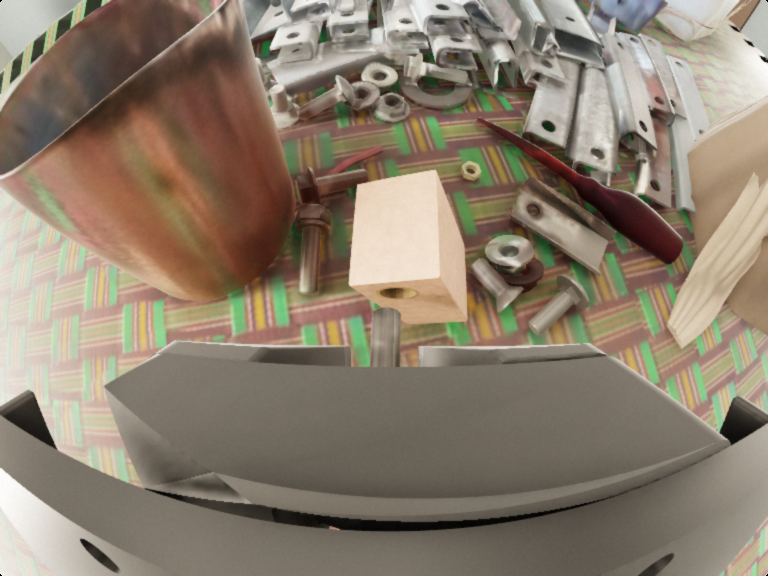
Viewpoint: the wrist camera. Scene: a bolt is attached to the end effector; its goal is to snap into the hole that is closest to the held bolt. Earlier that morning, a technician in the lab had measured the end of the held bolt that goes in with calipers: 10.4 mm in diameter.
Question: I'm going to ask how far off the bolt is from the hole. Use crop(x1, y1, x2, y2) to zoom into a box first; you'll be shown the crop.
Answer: crop(320, 270, 460, 410)
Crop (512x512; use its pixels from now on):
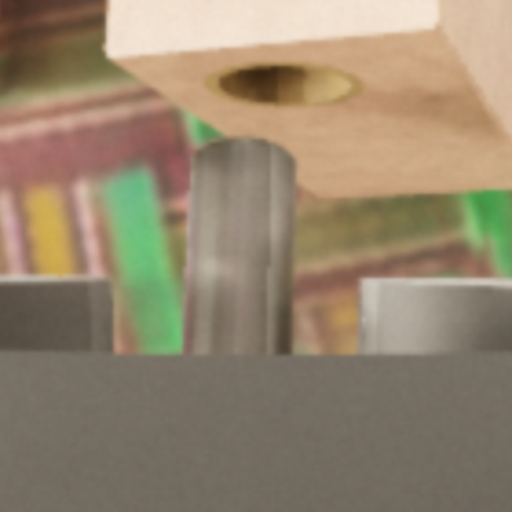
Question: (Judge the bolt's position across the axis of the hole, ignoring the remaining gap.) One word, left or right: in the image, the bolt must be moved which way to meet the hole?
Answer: right
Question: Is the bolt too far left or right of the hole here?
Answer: left
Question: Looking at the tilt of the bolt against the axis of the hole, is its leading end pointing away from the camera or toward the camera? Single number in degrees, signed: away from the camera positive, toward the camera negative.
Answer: 4
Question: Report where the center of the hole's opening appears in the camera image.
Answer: (284, 86)
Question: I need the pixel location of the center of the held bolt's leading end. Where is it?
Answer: (244, 149)
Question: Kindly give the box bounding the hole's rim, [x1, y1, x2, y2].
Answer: [217, 66, 350, 104]
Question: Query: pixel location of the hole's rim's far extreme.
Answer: (282, 104)
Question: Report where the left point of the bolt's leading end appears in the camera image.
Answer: (190, 147)
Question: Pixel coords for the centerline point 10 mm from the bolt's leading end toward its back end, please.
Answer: (240, 248)
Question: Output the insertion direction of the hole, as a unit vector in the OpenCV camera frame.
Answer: [0.04, -0.95, 0.30]
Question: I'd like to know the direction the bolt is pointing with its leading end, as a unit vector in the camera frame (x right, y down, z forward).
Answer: [0.03, -0.93, 0.37]
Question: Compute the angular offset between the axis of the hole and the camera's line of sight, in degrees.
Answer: 73°
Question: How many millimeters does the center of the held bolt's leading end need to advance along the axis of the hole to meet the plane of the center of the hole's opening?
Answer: 6.6 mm
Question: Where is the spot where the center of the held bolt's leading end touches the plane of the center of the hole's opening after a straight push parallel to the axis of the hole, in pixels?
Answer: (246, 83)
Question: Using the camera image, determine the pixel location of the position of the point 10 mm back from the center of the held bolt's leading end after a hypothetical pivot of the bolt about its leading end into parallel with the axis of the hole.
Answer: (240, 250)
